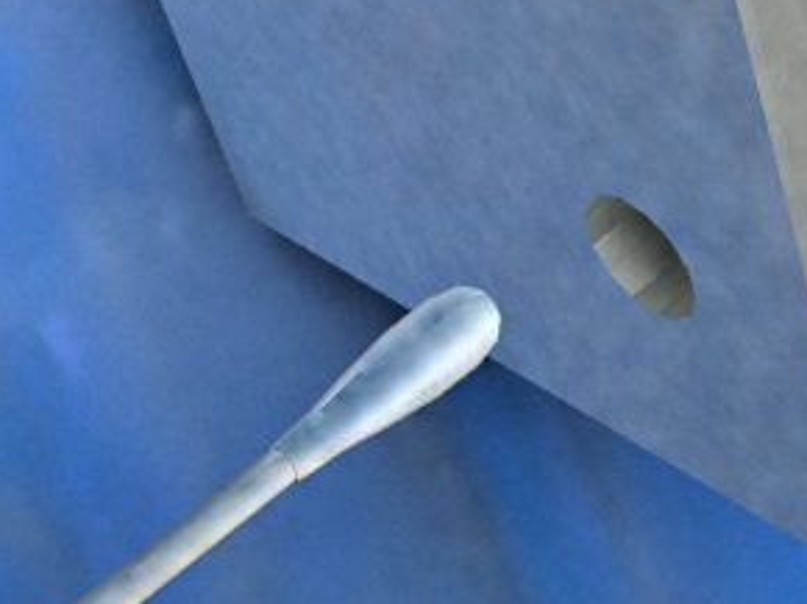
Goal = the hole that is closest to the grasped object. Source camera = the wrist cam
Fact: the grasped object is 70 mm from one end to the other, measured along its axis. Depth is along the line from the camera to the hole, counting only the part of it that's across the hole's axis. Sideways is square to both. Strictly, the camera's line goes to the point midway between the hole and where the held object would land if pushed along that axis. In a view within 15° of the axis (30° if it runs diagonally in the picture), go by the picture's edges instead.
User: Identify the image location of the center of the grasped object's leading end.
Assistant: (488, 303)
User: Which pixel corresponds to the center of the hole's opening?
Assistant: (638, 257)
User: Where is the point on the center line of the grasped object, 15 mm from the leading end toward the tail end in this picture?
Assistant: (283, 465)
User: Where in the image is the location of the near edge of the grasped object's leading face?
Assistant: (500, 293)
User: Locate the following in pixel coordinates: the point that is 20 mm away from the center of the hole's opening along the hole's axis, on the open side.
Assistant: (386, 460)
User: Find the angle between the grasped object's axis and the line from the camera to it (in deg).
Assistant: 65
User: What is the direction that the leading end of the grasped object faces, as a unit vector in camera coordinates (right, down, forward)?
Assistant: [0.73, -0.49, 0.47]
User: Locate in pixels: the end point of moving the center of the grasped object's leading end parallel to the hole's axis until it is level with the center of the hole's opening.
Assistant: (633, 189)
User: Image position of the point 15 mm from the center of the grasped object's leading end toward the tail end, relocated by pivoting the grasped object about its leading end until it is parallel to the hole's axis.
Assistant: (279, 467)
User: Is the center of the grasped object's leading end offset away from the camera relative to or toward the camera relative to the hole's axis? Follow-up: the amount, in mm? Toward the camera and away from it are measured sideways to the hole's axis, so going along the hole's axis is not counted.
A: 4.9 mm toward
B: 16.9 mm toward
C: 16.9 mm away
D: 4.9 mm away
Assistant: A
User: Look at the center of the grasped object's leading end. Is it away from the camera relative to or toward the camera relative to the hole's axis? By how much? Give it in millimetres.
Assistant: 4.9 mm toward
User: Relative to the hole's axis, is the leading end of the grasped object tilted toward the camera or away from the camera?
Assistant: away
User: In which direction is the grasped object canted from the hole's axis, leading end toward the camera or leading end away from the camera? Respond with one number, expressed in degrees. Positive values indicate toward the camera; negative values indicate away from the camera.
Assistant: -3
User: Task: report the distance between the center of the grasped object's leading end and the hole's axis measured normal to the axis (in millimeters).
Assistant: 5.9
